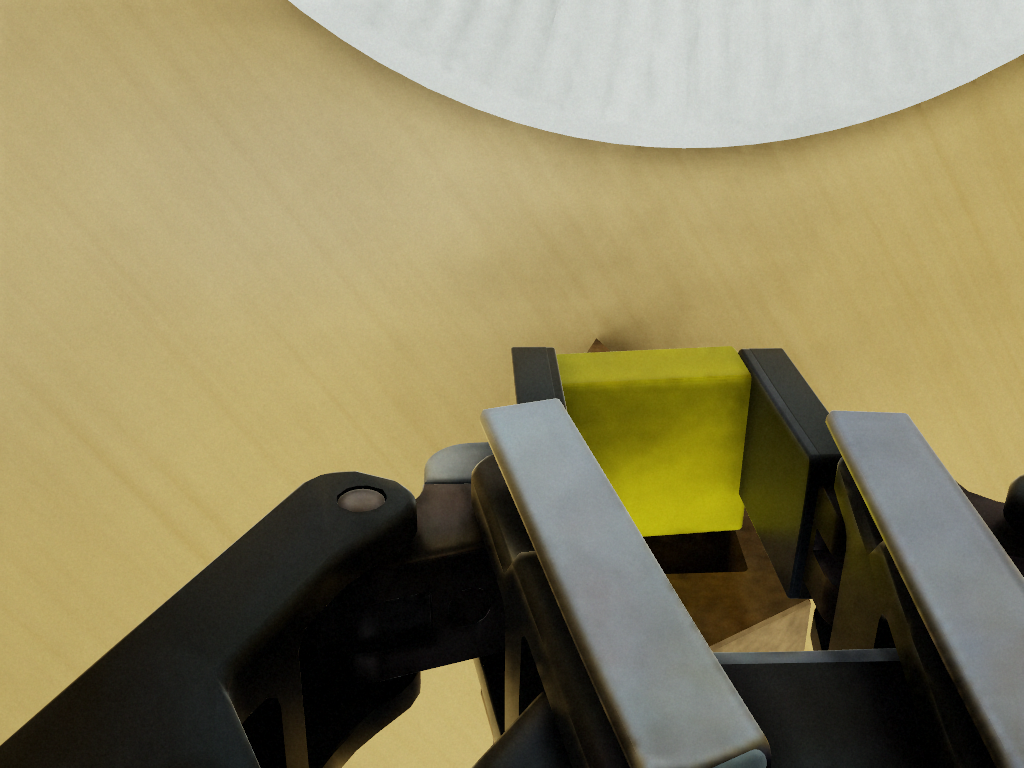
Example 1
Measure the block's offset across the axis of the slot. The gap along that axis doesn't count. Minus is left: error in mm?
-0.7 mm
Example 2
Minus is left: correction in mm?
0.7 mm
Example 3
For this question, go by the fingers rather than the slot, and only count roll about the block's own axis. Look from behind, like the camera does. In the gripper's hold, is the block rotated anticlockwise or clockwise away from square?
It's rotated anticlockwise by 6 degrees.
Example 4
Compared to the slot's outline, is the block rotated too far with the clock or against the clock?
against
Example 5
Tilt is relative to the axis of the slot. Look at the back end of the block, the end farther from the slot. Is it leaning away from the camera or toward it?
Away
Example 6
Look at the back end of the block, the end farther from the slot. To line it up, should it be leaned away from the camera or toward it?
Toward it
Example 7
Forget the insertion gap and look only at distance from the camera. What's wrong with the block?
Too far from the camera.
